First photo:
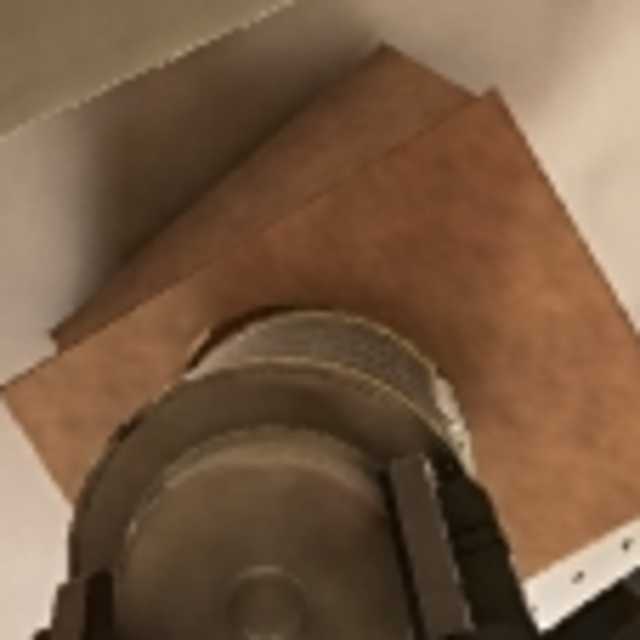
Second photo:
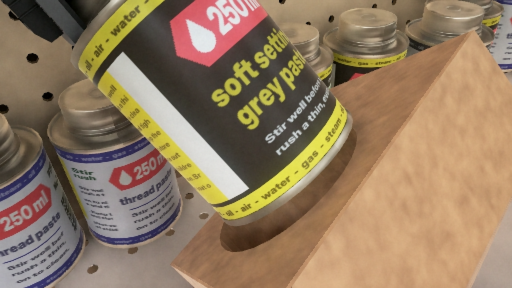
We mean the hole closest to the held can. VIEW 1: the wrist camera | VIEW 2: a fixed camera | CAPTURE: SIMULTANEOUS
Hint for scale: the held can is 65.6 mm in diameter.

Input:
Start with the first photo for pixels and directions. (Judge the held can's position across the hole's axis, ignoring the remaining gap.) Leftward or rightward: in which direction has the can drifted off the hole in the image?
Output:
Rightward
